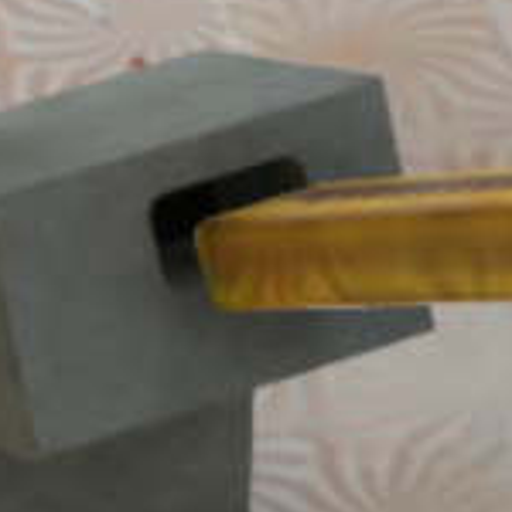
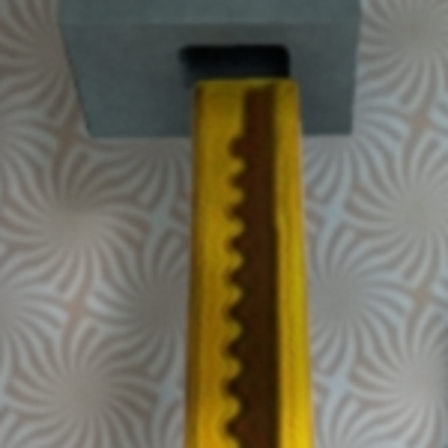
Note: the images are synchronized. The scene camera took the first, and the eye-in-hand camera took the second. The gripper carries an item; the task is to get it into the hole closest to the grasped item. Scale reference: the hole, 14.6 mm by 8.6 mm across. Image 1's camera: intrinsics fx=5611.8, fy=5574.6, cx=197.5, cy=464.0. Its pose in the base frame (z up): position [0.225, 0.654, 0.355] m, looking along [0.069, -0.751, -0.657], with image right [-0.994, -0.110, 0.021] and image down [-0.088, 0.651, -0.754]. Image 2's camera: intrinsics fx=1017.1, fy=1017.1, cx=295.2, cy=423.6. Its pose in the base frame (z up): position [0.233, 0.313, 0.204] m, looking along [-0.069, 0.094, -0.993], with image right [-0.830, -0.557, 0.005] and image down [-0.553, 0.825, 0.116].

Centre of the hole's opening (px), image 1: [234, 224]
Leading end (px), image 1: [271, 247]
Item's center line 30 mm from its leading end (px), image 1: [432, 238]
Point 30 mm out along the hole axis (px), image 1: [399, 260]
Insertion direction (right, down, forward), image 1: [-0.43, -0.14, 0.89]
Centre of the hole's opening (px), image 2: [234, 68]
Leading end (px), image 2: [246, 97]
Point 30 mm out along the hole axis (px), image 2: [233, 262]
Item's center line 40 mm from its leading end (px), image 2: [248, 343]
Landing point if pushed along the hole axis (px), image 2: [246, 79]
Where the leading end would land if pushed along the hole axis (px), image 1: [255, 243]
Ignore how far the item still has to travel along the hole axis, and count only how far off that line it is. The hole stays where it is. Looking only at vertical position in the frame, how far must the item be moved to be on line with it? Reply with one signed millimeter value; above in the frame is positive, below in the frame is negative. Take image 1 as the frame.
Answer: +1.2 mm
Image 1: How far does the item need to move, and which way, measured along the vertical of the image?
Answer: 1.2 mm toward the top
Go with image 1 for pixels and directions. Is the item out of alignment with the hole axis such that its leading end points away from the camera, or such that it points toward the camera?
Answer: Away
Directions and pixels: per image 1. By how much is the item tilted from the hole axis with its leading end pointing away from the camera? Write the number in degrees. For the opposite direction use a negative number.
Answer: 3
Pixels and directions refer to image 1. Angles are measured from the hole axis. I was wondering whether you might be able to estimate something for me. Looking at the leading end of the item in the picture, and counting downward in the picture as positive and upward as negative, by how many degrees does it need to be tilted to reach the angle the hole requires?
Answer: -7°
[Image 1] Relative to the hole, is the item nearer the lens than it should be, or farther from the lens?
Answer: Farther
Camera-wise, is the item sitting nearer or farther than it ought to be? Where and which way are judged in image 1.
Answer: farther
